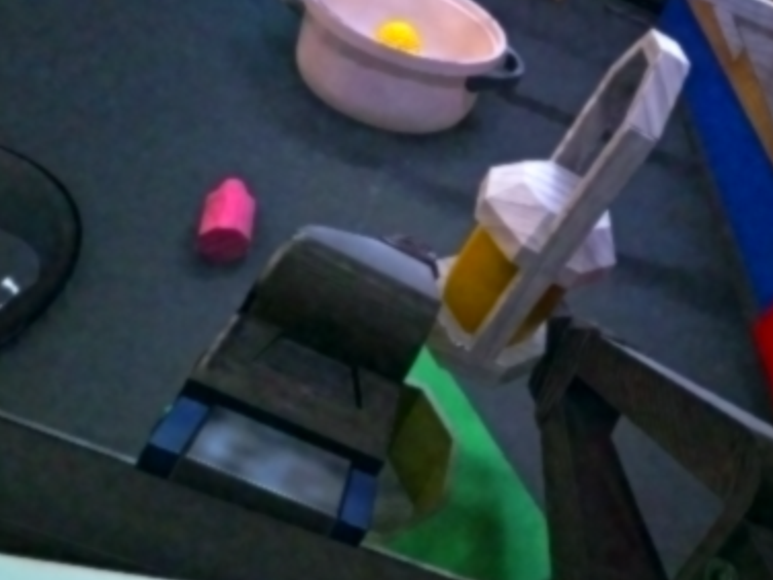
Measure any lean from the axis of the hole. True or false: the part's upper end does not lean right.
false
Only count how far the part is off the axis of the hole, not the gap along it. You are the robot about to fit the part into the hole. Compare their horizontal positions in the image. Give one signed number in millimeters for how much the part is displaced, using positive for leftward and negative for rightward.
-7.6 mm
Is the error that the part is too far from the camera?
Yes
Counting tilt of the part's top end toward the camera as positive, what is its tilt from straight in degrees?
-5.0°
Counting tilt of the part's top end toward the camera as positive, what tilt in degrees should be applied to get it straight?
5.0°
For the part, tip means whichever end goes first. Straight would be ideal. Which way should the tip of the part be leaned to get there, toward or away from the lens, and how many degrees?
Away from the lens, 5.0°
